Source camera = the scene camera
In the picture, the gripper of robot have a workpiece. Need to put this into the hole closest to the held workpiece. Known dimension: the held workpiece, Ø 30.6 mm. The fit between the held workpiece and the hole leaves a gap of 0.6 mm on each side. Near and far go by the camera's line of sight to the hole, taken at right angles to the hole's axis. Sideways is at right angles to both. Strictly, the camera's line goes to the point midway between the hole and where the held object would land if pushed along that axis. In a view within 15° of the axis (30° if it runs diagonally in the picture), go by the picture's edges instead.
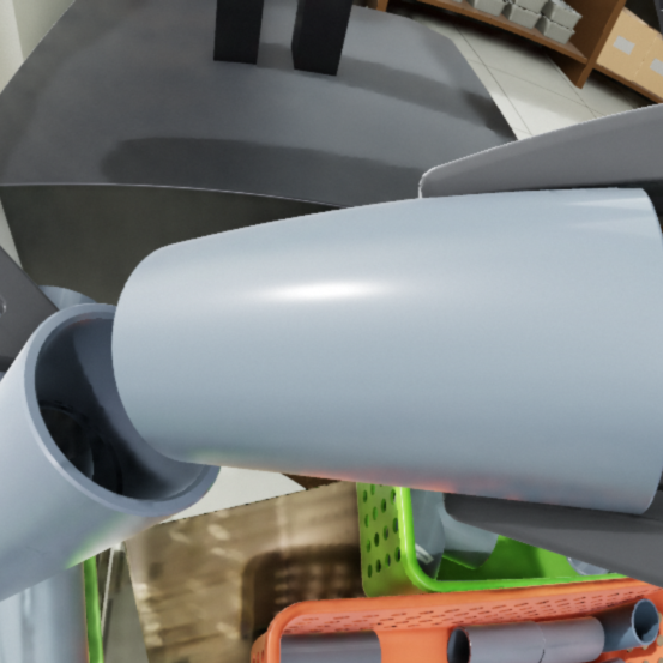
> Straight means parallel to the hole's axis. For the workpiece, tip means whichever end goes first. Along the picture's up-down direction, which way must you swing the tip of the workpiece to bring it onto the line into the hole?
Downward
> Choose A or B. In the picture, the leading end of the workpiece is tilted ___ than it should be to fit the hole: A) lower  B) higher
B
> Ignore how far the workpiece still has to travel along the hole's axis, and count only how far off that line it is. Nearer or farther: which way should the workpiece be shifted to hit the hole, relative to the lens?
Nearer
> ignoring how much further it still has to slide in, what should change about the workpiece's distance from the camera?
make it closer
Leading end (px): (194, 352)
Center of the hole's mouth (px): (133, 400)
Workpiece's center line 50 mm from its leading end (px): (589, 347)
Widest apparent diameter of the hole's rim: 207 px
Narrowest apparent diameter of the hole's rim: 152 px
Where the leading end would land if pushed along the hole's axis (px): (138, 400)
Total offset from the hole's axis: 0.9 mm
